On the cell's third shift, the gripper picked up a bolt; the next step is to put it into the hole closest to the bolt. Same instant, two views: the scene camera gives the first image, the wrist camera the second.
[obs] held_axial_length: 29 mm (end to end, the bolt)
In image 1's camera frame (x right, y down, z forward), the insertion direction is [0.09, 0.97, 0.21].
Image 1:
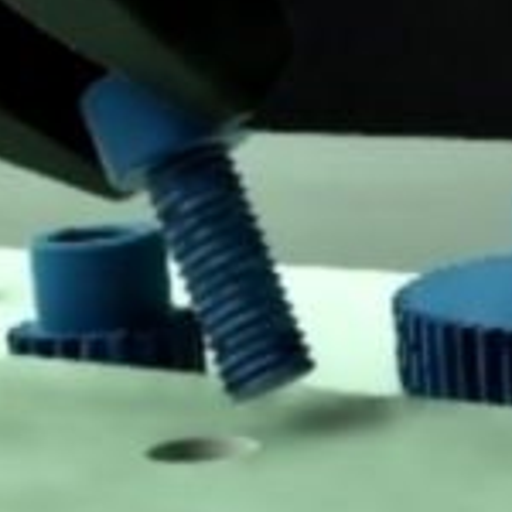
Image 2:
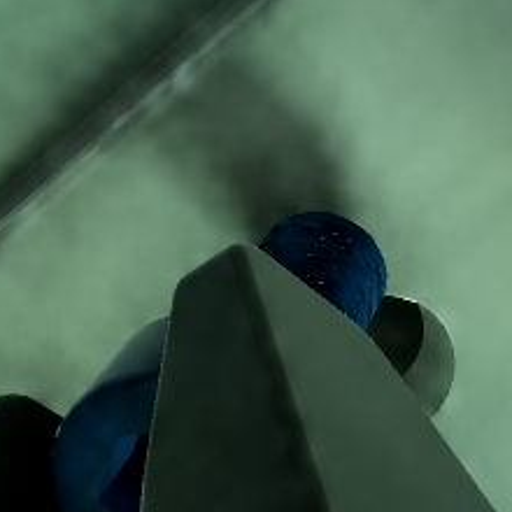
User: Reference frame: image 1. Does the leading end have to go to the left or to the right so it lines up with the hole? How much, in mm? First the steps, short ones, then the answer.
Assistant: Leading end at (273, 385), hole at (202, 448)
Gap along the axis ≈ 3.7 mm
Pushed straight in, it lands at (277, 428)
Its miss has a component of 76.9 px to the right
Scale that way ≈ 12.13 px/mm
Offset = 76.9 / 12.13 = 6.3 mm
Answer: Left, 6.3 mm
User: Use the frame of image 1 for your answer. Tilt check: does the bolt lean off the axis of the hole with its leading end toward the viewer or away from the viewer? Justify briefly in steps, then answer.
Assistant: If it were straight, the bolt would be seen about 78° from end-on
It's seen about 96° from end-on
Its back end leans 96 - 78 = 18° away from the viewer, so its leading end points toward the viewer
Answer: Toward
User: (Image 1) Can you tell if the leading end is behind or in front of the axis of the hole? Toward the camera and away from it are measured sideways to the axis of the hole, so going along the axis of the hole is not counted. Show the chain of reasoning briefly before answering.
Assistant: Image 1: leading end at (273, 385), hole at (202, 448)
Image 2: leading end at (322, 270), hole at (383, 365)
Let g be the gap along the axis, d the offset away from image 1's camera, and s the offset to the right in image 1
s ≈ 6.3 mm
In image 1 it looks 4.6 mm out along the axis: 0.98 g + 0.22 d = 4.6
In image 2 it looks 0.0 mm across the axis (right is positive): -0.8 d + 0.6 s = 0.0
Solving: g = 3.6 mm, d = 4.7 mm
Answer: Behind
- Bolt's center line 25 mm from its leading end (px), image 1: (162, 112)
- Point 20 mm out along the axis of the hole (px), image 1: (179, 205)
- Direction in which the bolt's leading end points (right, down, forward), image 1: [0.37, 0.92, -0.11]
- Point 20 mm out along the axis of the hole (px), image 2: (427, 433)
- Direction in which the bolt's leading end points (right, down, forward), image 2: [0.30, -0.36, 0.88]
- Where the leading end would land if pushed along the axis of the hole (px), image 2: (318, 262)
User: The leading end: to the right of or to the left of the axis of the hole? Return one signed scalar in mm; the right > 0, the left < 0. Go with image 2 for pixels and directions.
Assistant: -4.3
